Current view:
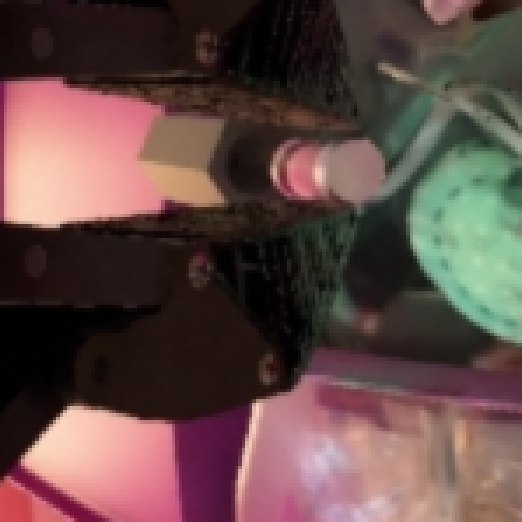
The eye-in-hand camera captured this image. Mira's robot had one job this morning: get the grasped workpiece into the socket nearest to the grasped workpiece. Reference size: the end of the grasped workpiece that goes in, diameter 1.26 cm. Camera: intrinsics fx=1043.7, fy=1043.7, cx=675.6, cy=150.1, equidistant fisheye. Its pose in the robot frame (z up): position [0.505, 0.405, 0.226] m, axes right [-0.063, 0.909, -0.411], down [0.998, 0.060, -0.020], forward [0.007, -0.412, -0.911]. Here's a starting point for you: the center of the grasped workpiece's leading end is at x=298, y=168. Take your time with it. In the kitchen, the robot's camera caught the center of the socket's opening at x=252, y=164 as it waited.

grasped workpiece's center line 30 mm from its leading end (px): x=340, y=177
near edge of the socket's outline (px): x=225, y=160
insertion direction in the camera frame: [-0.78, -0.05, 0.62]
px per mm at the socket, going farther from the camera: 3.8
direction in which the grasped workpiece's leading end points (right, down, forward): [-0.59, -0.04, 0.81]
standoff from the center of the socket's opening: 17 mm
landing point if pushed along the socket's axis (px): x=259, y=163
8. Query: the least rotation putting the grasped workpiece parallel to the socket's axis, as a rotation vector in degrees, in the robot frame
[-16, 0, 0]
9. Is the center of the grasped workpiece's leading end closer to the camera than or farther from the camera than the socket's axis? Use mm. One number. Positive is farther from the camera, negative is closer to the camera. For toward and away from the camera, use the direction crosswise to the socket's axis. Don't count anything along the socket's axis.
2
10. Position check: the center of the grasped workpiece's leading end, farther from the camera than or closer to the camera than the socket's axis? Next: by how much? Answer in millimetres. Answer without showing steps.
farther, 2 mm
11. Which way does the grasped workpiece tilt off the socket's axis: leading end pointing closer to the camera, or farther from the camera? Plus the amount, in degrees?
farther, 16 deg
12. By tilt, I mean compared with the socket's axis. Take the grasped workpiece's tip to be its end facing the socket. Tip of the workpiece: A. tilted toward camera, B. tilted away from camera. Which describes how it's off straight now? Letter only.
B
